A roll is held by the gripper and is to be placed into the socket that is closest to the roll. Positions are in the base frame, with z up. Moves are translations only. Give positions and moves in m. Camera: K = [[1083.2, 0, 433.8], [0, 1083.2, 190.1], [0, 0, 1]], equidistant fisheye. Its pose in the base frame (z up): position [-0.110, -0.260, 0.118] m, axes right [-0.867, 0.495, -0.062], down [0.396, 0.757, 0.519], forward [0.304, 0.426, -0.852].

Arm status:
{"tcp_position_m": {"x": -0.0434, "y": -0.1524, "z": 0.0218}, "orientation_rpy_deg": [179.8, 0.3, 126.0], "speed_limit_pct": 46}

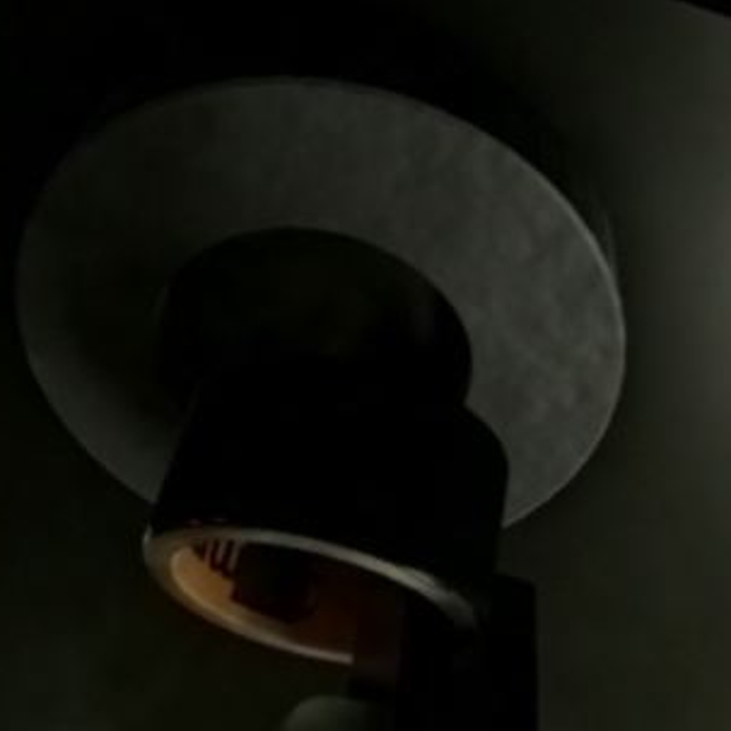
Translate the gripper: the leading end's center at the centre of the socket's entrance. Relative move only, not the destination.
{"x": 0.0020, "y": -0.0097, "z": -0.0093}
